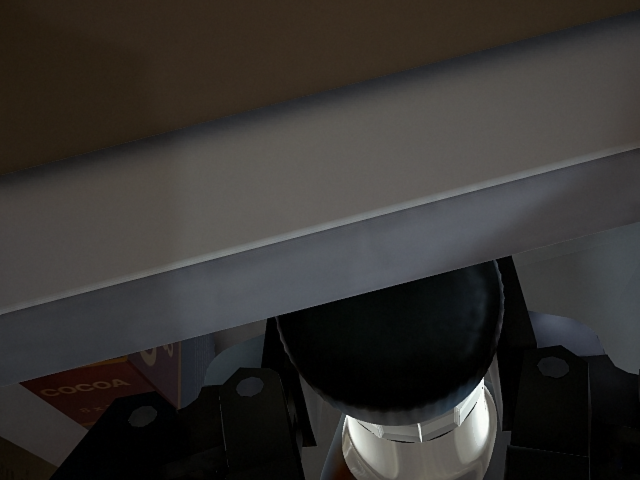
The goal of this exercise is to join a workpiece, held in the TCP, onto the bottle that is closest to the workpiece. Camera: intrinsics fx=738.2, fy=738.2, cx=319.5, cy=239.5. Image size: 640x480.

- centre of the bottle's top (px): (405, 349)
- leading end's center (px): (392, 318)
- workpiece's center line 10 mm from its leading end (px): (388, 302)
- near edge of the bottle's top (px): (418, 427)
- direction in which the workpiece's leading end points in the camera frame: [0.15, 0.39, 0.91]
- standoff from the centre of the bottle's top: 23.0 mm
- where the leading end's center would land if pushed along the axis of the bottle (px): (399, 362)
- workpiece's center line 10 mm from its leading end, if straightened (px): (388, 295)
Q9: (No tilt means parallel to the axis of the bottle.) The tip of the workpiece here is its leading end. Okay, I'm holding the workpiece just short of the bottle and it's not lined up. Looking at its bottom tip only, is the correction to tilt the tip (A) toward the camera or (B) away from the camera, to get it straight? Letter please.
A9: A
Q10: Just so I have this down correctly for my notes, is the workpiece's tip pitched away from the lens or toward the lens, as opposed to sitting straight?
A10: Away
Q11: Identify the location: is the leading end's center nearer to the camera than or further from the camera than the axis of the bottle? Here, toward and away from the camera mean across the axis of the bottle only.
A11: nearer
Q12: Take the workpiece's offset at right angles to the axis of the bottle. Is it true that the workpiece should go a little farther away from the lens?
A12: Yes
